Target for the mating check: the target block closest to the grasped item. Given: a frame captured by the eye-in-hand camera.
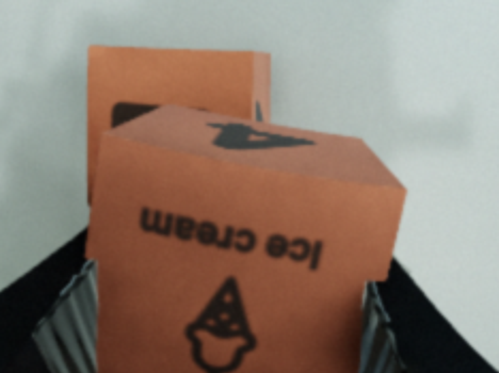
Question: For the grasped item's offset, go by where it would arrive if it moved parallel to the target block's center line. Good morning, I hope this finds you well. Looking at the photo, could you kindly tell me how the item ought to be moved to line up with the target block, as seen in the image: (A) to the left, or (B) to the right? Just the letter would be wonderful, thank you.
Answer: A
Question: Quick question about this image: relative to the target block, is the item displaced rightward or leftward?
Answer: It's displaced rightward.
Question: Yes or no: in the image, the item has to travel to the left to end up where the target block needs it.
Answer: Yes
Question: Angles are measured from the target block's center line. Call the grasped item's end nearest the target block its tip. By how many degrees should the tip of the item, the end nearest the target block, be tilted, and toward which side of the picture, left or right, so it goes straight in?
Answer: 4° to the right
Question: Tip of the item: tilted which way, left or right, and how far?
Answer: 4° to the left
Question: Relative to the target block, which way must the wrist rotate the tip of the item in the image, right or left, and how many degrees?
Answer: Right, 4 degrees
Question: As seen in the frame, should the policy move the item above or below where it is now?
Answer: Above
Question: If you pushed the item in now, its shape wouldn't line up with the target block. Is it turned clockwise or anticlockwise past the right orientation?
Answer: It's turned clockwise past it.
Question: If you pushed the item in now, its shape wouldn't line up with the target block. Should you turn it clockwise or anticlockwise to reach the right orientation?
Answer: Turn it anticlockwise.
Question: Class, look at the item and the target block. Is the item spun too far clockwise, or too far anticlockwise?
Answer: clockwise
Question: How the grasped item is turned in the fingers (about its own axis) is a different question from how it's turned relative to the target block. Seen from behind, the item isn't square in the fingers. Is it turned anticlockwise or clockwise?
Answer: clockwise
